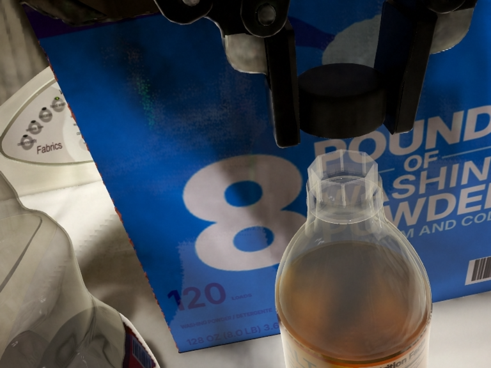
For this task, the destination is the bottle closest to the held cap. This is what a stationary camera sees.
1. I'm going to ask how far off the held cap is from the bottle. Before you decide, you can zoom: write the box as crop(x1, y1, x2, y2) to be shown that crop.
crop(220, 50, 410, 240)
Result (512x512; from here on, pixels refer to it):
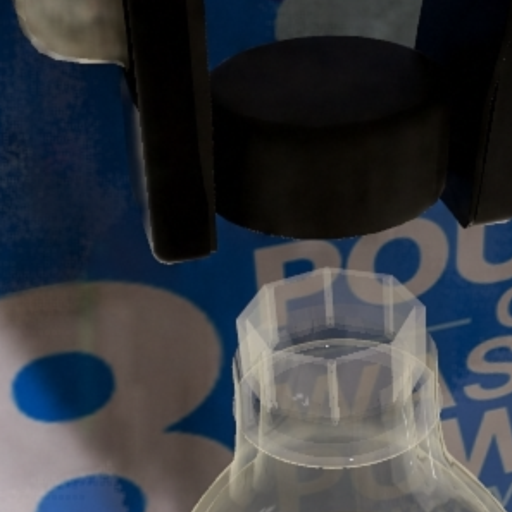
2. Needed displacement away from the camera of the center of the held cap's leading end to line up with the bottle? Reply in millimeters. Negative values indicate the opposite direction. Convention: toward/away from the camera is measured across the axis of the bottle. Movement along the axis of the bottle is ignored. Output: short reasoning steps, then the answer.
Lower end at (318, 178), bottle at (328, 312)
Gap along the axis ≈ 19.8 mm
Pushed straight on, it lands at (326, 311)
Its miss has a component of 1.0 px away from the camera
Scale that way ≈ 4.01 px/mm
Offset = 1.0 / 4.01 = 0.2 mm
Answer: -0.2
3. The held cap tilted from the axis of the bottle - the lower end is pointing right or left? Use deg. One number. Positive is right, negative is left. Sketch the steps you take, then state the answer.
Lower end at (318, 178)
10 mm back along its center line: (321, 103)
If it were straight, that would be at (314, 102)
The difference has a component of 6.5 px right
At about 8.65 px/mm, that's 6.5 / 8.65 = 0.8 mm
Its rear end leans asin(0.8 / 10) = 5° that way, so its lower end points left
Answer: -5
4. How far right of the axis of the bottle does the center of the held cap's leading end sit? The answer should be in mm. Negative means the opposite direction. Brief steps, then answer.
Lower end at (318, 178), bottle at (328, 312)
Gap along the axis ≈ 19.8 mm
Pushed straight on, it lands at (326, 311)
Its miss has a component of 2.0 px left
Scale that way ≈ 7.65 px/mm
Offset = 2.0 / 7.65 = 0.3 mm
Answer: -0.3
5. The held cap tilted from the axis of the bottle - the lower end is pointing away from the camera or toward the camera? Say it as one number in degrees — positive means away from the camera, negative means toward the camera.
+2
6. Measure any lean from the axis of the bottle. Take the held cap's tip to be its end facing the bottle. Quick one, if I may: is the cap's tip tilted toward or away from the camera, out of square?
Away
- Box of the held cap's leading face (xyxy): [197, 126, 445, 241]
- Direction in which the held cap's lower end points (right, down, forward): [0.11, 0.79, 0.60]
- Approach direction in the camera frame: [0.18, 0.81, 0.55]
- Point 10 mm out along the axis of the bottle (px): (324, 247)
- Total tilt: 5 deg
